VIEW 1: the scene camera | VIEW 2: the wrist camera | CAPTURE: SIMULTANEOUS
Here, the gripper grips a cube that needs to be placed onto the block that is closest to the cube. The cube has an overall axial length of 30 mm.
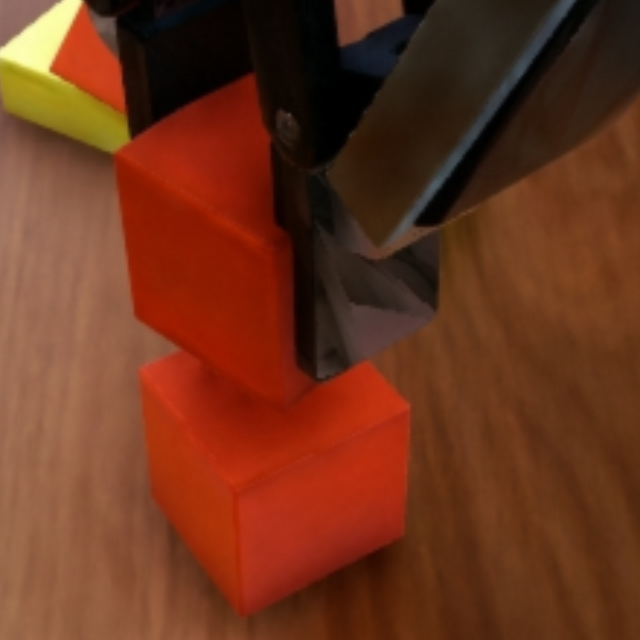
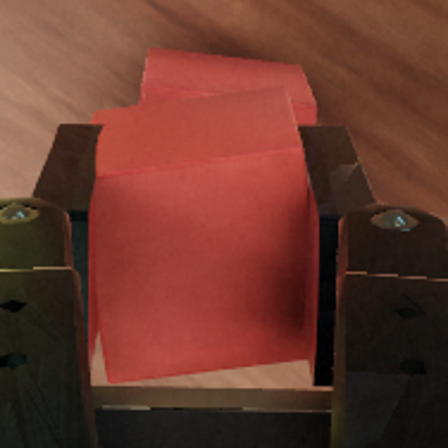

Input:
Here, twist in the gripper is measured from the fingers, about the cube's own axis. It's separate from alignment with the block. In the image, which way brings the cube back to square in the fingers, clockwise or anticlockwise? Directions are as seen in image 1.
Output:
clockwise
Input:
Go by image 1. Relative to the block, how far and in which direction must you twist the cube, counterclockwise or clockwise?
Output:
Twist it 15° clockwise.
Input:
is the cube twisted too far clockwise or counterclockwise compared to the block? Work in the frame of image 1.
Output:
counterclockwise
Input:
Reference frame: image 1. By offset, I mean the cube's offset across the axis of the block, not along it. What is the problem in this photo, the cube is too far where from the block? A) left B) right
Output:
B
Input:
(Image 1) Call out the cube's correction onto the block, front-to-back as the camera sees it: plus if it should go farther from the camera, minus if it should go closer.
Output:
-4.0 mm
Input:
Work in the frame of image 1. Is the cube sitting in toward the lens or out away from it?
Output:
out
